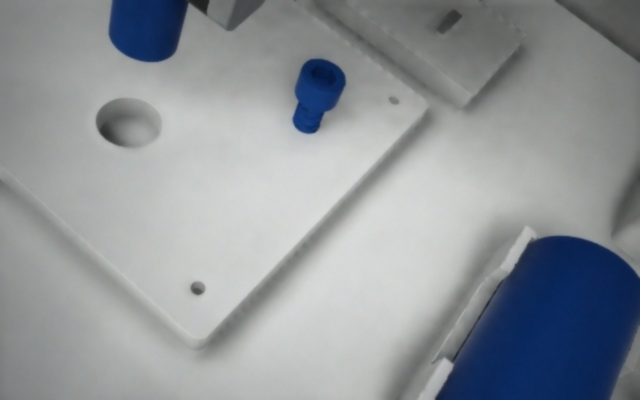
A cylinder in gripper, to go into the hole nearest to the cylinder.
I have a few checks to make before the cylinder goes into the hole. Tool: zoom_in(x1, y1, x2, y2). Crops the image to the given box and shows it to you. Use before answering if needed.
zoom_in(20, 0, 240, 220)
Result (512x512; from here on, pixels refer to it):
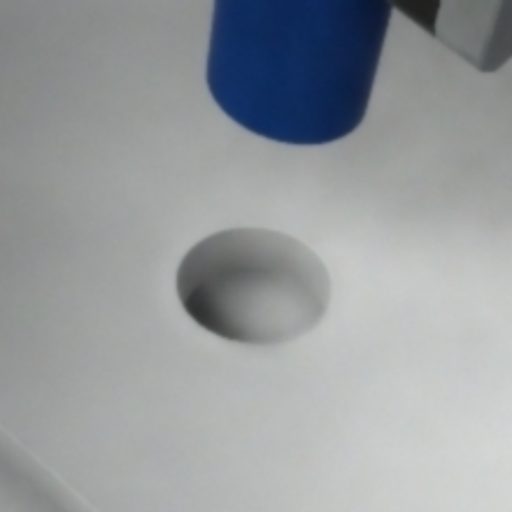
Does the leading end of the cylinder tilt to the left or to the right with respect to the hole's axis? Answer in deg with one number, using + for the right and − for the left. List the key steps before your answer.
Leading end at [288, 89]
10 mm back along its center line: [302, 13]
If it were straight, that would be at [289, 10]
The difference has a component of 12.5 px to the right
At about 10.96 px/mm, that's 12.5 / 10.96 = 1.1 mm
Its top leans asin(1.1 / 10) = 6° that way, so its leading end points to the left
Final answer: -6
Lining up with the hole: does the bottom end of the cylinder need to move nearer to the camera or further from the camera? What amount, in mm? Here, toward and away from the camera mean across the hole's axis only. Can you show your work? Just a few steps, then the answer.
Leading end at [288, 89], hole at [255, 282]
Gap along the axis ≈ 25.5 mm
Pushed straight in, it lands at [284, 252]
Its miss has a component of 32.2 px further from the camera
Scale that way ≈ 6.73 px/mm
Offset = 32.2 / 6.73 = 4.8 mm
Final answer: Nearer, 4.8 mm
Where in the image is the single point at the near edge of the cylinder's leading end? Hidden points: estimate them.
[287, 147]
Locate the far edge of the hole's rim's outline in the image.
[256, 226]
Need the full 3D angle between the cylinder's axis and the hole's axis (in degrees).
7°
